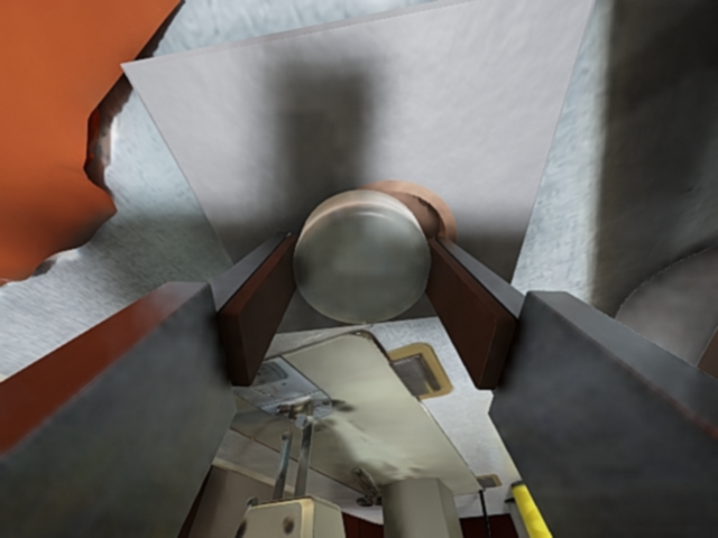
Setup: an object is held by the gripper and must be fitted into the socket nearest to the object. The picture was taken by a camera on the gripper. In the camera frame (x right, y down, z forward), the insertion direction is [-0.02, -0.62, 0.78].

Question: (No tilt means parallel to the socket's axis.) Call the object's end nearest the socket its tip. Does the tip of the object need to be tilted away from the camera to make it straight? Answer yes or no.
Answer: no
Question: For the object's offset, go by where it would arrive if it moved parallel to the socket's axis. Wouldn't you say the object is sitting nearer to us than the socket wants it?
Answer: Yes
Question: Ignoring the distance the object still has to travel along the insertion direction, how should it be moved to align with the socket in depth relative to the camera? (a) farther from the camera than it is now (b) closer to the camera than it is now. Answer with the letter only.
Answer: a
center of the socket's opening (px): (386, 248)
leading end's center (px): (361, 248)
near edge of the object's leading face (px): (352, 189)
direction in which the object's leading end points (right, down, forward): [-0.02, -0.55, 0.83]
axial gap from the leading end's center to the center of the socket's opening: 0.0034 m
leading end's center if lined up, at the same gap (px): (387, 253)
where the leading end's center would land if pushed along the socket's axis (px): (361, 243)
